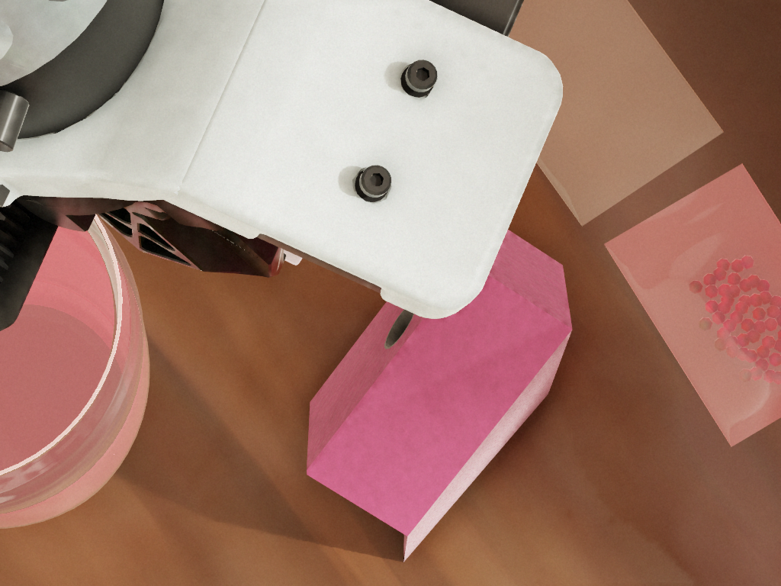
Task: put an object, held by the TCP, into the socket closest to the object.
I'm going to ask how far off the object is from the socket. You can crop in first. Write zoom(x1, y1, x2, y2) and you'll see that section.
zoom(250, 200, 440, 390)
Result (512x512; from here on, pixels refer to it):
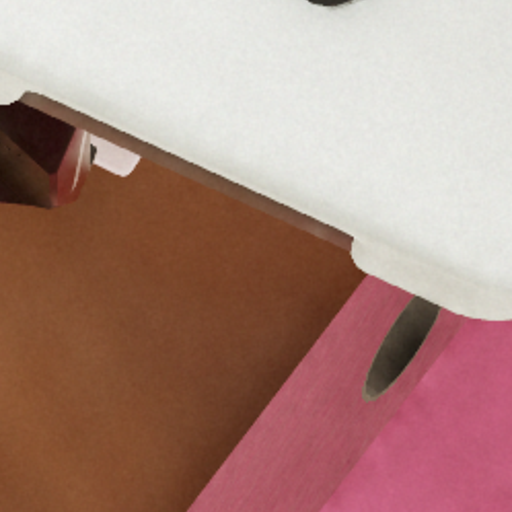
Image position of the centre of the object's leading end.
[145, 146]
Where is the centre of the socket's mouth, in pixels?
[405, 337]
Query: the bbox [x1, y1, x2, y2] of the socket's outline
[365, 277, 445, 397]
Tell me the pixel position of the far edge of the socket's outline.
[391, 328]
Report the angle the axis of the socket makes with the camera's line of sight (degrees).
76
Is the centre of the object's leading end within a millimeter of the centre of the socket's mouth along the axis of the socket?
No
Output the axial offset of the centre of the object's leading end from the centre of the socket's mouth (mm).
25.1
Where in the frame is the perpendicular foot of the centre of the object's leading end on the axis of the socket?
[143, 171]
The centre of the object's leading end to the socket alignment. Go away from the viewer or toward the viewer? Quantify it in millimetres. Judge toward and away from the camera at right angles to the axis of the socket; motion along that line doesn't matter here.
4.7 mm toward
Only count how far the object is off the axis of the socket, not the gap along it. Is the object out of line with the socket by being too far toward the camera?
No
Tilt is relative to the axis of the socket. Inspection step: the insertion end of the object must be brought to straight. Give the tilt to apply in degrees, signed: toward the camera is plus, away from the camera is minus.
-14°
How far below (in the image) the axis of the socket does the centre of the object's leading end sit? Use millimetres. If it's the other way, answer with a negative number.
-1.8
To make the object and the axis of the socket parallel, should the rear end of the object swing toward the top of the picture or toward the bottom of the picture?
Up
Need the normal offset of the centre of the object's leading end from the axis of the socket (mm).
5.0
